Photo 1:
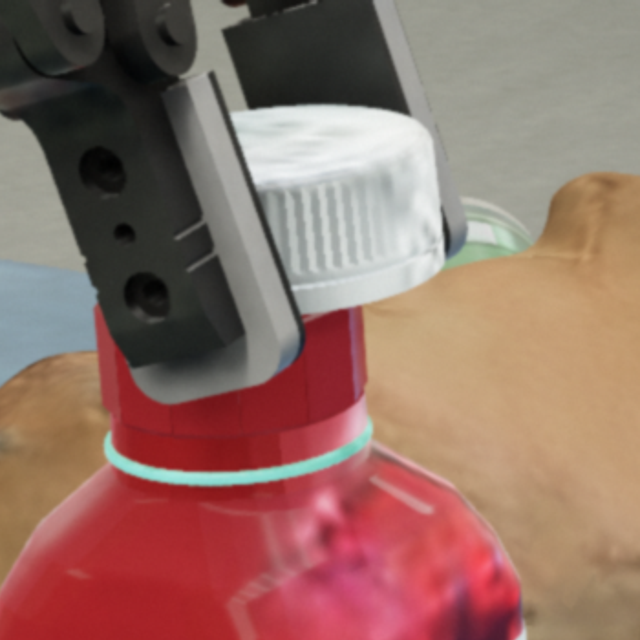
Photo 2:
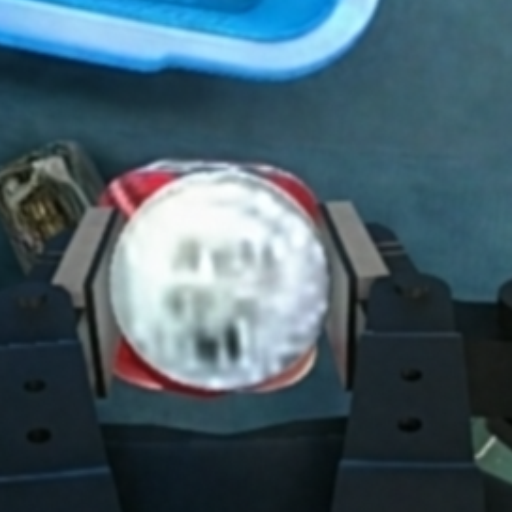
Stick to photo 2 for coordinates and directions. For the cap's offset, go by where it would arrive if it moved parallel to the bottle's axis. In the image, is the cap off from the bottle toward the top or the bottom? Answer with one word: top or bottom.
top

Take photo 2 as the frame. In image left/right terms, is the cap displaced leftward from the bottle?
No

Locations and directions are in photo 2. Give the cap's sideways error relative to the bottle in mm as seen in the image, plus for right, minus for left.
+4.2 mm
